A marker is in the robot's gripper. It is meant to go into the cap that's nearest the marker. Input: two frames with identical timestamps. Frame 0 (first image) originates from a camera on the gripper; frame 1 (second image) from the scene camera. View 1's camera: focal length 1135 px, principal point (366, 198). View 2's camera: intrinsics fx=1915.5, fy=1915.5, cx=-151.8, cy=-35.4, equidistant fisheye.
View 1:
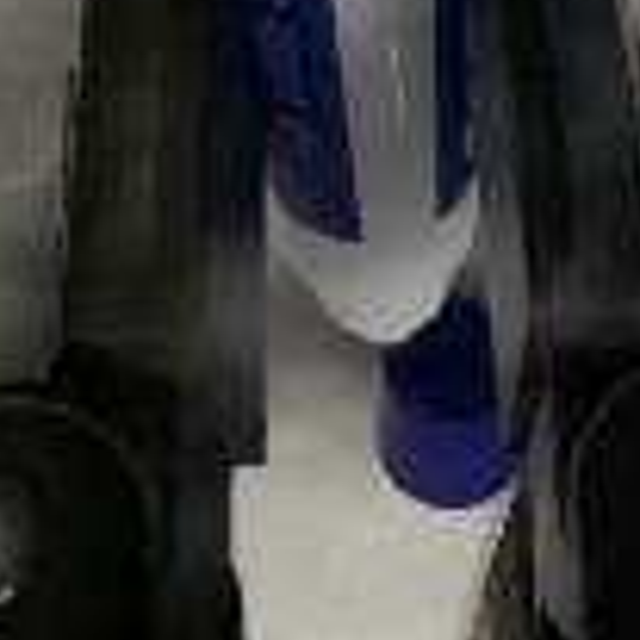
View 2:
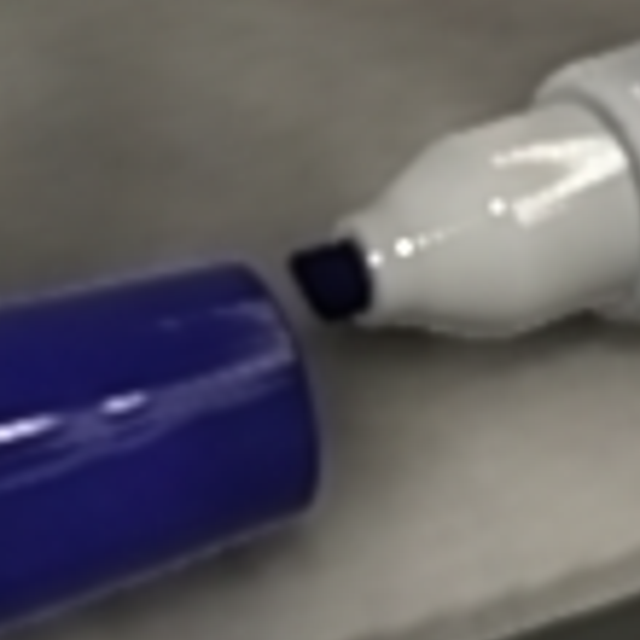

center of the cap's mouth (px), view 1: (453, 356)
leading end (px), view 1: (391, 342)
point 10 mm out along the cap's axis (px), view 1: (454, 313)
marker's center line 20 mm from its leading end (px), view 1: (381, 245)
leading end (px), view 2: (289, 287)
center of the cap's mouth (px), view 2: (263, 387)
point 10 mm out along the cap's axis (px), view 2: (417, 340)
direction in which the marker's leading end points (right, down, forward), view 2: [-0.96, 0.22, -0.17]
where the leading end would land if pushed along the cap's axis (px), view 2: (219, 307)
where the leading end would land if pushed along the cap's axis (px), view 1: (392, 361)

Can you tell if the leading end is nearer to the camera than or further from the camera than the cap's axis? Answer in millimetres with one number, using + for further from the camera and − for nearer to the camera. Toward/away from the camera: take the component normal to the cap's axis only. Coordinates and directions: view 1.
-0.5

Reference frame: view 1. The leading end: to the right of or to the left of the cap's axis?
left

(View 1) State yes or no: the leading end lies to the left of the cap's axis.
yes

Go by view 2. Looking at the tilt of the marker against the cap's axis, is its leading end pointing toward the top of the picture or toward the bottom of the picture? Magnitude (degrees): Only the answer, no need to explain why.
1° down
